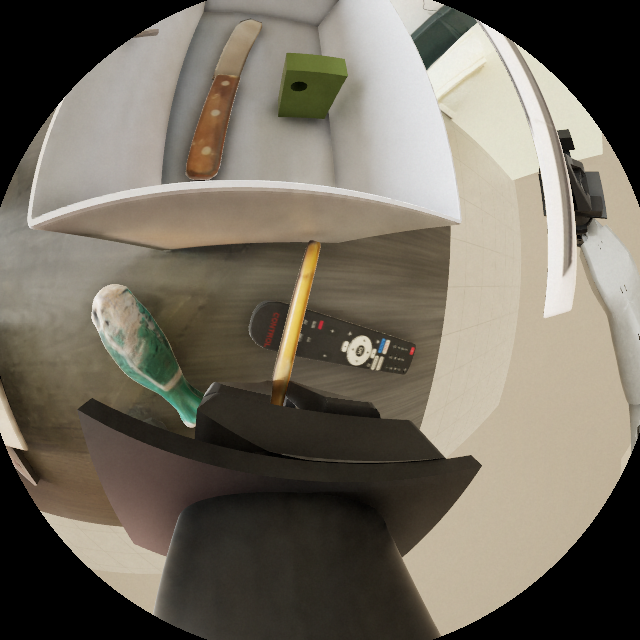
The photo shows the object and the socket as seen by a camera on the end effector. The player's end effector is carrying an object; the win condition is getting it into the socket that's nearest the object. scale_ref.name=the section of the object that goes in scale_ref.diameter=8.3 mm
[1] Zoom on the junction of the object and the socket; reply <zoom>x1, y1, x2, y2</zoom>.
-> <zoom>180, 0, 480, 300</zoom>
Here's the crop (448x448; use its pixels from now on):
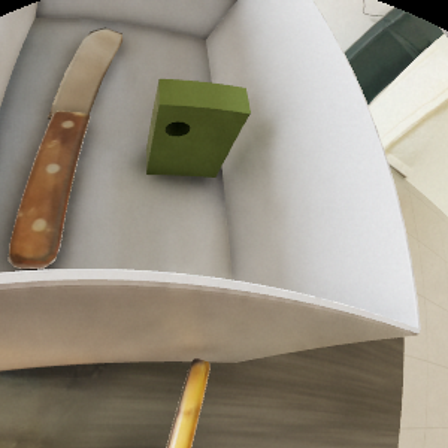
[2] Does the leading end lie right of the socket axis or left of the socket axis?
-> right
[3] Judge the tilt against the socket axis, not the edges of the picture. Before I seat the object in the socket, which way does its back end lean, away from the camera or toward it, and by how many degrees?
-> Toward the camera, by 7 degrees.
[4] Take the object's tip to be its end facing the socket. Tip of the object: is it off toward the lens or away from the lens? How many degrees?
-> Away from the lens, 7°
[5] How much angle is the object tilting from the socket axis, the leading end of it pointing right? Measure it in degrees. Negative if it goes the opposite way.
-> 18
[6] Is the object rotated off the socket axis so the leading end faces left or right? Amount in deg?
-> 18° right
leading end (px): (201, 361)
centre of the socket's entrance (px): (177, 129)
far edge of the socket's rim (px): (178, 136)
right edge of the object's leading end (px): (211, 363)
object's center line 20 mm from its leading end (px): (187, 412)
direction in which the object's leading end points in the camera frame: [0.25, -0.96, -0.11]
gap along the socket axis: 112.7 mm
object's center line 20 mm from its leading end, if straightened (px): (205, 413)
